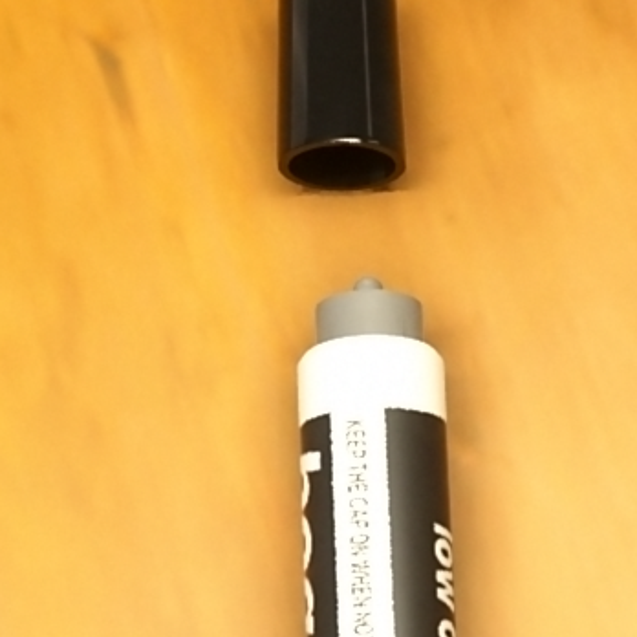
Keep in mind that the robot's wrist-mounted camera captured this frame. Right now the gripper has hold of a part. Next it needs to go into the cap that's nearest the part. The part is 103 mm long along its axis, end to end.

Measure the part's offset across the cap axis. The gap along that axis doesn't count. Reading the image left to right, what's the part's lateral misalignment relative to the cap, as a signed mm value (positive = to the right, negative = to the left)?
+2.8 mm

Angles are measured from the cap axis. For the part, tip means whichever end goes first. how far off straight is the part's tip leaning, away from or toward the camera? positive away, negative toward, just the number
+4°

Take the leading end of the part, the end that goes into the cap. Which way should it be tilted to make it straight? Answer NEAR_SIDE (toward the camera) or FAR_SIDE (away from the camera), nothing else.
NEAR_SIDE

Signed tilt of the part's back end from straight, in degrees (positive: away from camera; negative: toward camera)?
-4°

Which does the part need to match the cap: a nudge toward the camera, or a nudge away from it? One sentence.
It needs a nudge away from the camera.

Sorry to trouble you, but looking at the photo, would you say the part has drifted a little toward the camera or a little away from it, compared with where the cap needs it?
toward

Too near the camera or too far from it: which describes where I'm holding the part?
Too near the camera.
